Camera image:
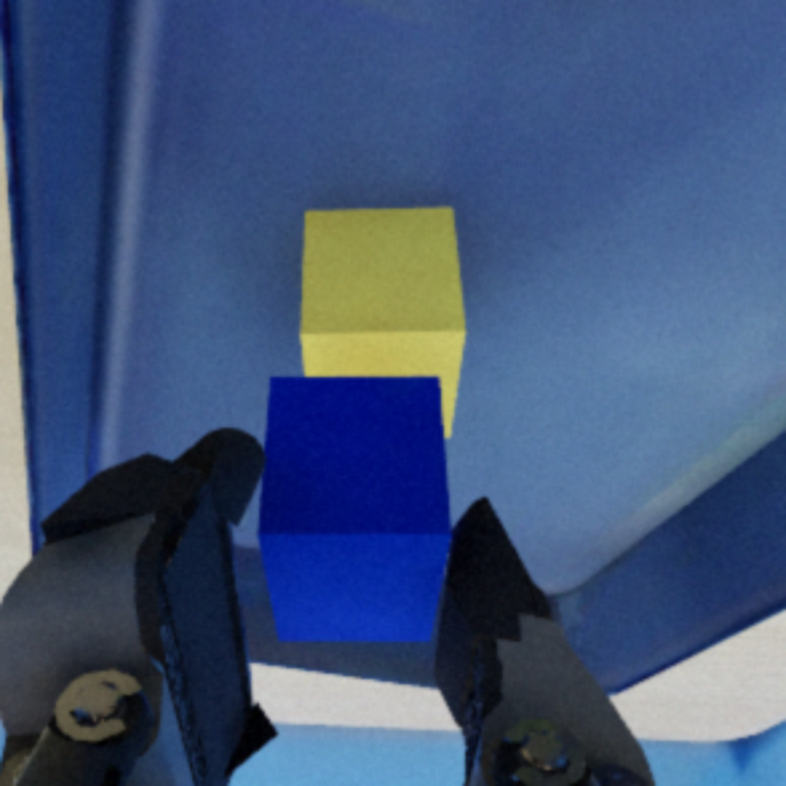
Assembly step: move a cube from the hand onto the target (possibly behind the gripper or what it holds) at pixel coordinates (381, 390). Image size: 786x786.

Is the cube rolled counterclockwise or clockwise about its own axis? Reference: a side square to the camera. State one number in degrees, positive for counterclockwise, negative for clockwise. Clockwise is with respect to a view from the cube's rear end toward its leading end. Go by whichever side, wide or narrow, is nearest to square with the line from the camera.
0.1

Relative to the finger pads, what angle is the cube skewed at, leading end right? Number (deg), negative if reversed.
-0.6

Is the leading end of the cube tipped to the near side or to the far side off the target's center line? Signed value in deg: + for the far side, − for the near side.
1.6

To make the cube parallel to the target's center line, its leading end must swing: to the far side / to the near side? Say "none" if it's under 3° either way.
none

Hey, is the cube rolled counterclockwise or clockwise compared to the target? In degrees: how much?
0.8° clockwise

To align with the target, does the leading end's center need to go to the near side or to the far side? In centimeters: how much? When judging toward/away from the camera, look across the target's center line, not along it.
0.3 cm to the near side

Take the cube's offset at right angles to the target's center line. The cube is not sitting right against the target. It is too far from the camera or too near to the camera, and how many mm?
Too far from the camera, by 3 mm.
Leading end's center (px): (354,447)
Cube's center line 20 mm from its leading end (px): (354,541)
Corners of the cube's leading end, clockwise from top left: (270,377), (439,375), (422,504), (286,504)
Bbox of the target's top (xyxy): [299, 330, 467, 440]
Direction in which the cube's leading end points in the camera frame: [0.03, -0.86, 0.51]
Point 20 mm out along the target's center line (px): (382,481)

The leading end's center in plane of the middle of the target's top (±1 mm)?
No
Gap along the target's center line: 1.0 cm
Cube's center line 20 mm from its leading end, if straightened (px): (353,543)
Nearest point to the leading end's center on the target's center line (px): (382,435)
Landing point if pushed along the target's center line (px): (354,402)
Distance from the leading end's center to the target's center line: 0.6 cm
